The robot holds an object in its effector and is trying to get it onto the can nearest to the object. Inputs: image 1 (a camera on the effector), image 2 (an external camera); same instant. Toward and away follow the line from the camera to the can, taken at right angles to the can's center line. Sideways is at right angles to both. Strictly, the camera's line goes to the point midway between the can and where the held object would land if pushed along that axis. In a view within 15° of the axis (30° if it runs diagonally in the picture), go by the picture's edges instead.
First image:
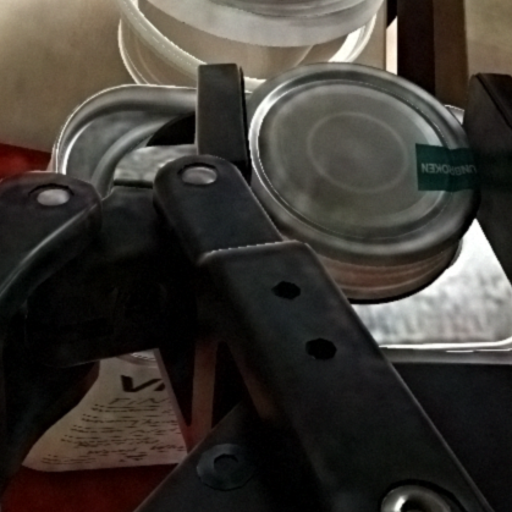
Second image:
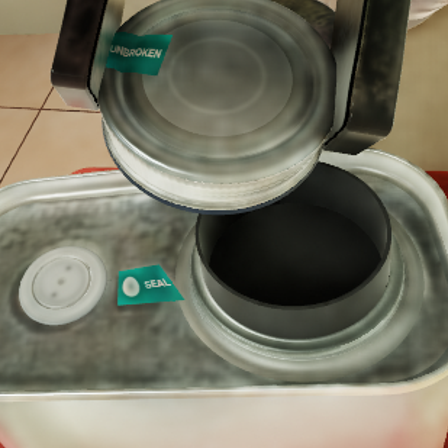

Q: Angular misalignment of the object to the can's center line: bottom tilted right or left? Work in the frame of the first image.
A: right

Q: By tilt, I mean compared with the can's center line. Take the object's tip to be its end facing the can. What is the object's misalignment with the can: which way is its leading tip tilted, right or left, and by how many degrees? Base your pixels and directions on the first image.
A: Right, 16 degrees
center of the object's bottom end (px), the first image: x=342, y=196
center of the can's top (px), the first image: x=228, y=193
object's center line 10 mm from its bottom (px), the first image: x=354, y=161
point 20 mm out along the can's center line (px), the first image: x=264, y=148
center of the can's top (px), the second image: x=288, y=227
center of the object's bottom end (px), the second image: x=211, y=116
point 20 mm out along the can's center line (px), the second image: x=282, y=160
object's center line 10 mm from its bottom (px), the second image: x=215, y=84
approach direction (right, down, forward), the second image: [0.25, 0.69, 0.68]
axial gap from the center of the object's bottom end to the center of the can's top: 23 mm
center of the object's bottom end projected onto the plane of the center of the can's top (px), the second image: x=226, y=193
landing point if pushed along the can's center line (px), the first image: x=292, y=244
